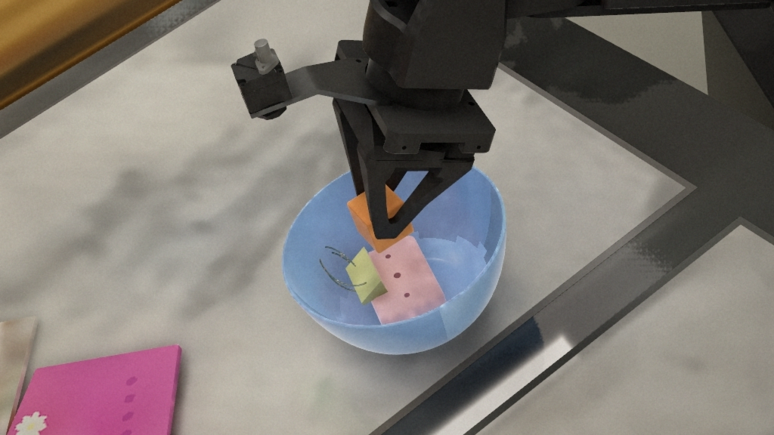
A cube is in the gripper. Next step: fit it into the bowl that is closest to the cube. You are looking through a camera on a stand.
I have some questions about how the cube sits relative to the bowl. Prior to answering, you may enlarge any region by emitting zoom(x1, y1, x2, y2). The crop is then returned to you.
zoom(250, 75, 610, 435)
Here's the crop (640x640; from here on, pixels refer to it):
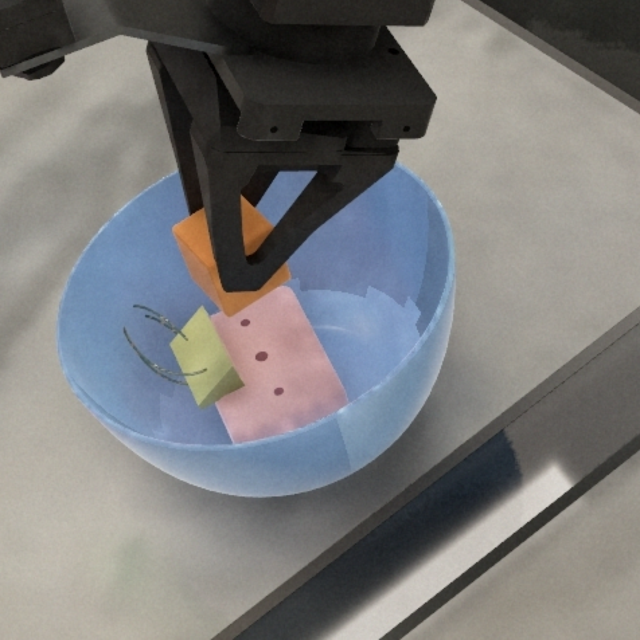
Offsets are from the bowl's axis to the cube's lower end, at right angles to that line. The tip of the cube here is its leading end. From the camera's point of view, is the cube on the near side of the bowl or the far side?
The far side.
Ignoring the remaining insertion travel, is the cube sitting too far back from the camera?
Yes.
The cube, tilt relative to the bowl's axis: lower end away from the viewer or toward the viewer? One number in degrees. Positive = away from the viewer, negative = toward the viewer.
0
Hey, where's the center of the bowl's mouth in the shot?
(250, 282)
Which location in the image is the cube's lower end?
(241, 279)
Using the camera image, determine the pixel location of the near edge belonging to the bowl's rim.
(309, 423)
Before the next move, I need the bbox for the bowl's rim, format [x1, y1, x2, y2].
[60, 141, 447, 444]
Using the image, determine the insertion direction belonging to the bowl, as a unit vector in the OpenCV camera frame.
[0.27, 0.67, 0.69]
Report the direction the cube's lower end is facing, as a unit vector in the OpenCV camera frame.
[0.25, 0.67, 0.69]
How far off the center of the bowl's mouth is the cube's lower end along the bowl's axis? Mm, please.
2.1 mm
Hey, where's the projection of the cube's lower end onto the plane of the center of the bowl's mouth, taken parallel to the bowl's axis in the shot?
(243, 283)
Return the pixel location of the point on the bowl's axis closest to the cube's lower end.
(248, 278)
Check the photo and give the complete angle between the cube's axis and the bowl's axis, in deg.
1°
